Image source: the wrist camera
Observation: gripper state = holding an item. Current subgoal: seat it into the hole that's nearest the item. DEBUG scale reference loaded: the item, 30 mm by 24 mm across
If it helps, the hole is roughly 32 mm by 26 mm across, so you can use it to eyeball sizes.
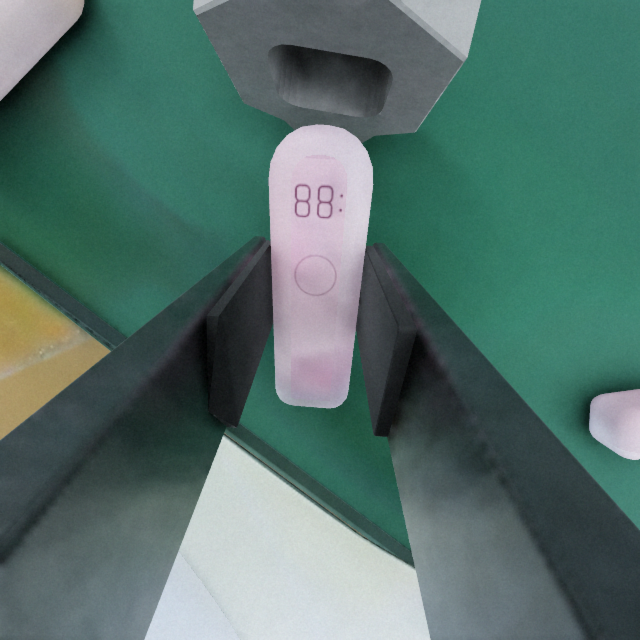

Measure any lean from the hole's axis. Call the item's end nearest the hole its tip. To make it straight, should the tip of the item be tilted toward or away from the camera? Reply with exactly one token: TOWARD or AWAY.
AWAY

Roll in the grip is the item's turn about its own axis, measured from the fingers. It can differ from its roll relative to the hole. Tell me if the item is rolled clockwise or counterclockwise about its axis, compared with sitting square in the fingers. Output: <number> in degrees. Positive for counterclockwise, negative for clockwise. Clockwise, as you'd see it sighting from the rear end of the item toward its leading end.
2

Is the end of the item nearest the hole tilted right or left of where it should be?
left

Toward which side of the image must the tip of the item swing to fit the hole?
Right

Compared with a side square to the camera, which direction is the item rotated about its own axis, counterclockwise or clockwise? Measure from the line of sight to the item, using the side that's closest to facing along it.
Counterclockwise
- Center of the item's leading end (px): (324, 129)
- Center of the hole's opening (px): (329, 87)
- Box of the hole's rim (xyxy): [267, 44, 392, 117]
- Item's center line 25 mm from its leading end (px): (320, 222)
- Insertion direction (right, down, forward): [0.16, -0.96, -0.23]
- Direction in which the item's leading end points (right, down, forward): [0.05, -0.90, -0.44]
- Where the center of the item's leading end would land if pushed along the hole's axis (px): (330, 87)
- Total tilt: 15°
